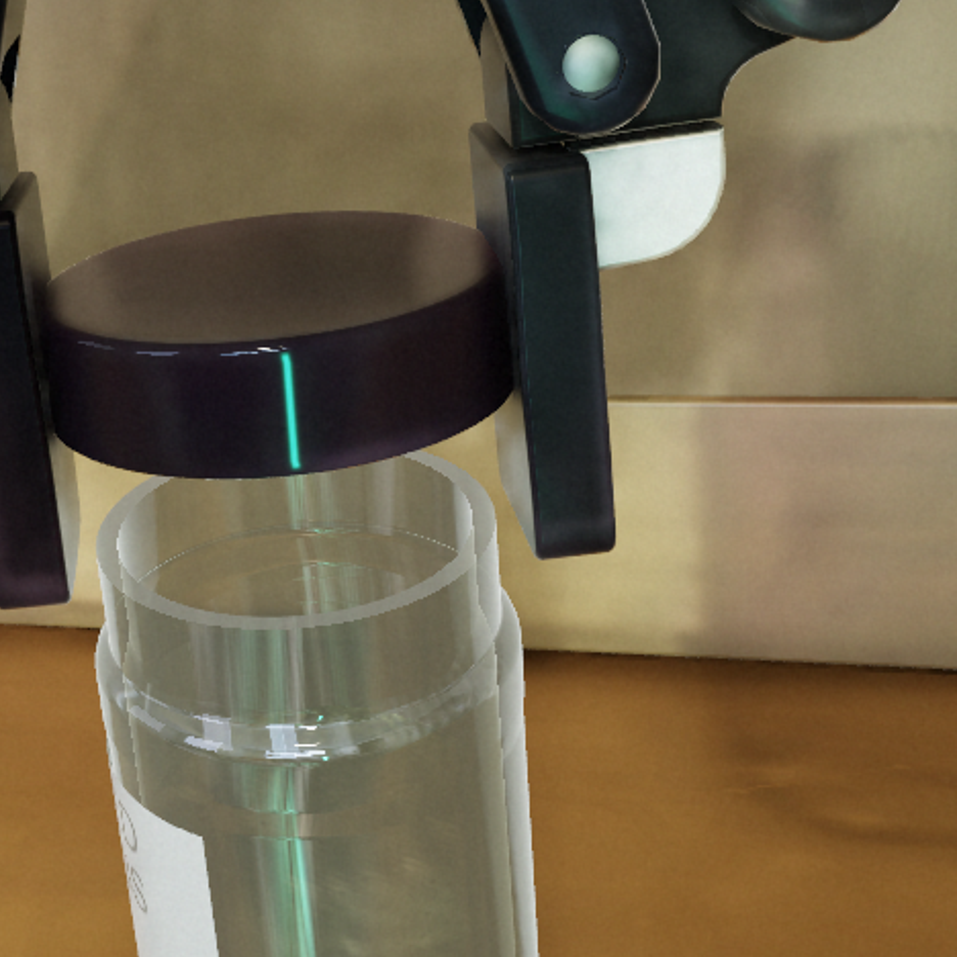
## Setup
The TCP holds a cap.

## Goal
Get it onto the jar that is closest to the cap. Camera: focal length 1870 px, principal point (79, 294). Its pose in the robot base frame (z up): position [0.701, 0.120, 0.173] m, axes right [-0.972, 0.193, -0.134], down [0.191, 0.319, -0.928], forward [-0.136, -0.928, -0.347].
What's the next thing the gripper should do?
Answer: Swing the cap's top 5 deg to the near side, pivoting on its lower end. Move the cap 1.8 mm to the near side. Then push it straight on.
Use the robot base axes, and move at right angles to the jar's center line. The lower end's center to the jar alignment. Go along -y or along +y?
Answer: +y
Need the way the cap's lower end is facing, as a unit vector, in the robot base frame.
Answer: [0.02, 0.08, -1.00]
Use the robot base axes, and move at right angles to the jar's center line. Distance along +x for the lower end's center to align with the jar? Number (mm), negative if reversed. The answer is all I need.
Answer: +0.6
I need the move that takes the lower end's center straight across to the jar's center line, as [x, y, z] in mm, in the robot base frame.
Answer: [0.6, 1.7, 0.0]
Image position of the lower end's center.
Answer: (279, 391)
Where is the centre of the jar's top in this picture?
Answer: (292, 524)
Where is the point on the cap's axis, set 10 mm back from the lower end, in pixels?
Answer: (268, 291)
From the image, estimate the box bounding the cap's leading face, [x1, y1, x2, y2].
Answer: [51, 319, 515, 481]
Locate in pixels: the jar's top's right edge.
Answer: (494, 505)
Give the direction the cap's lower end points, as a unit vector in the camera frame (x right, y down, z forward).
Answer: [0.13, 0.95, 0.27]
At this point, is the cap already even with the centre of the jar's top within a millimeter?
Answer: no
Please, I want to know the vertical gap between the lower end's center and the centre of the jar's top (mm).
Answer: 13.3
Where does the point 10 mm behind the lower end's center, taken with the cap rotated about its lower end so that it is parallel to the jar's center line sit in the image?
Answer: (269, 293)
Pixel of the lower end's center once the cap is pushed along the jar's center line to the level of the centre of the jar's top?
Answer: (292, 515)
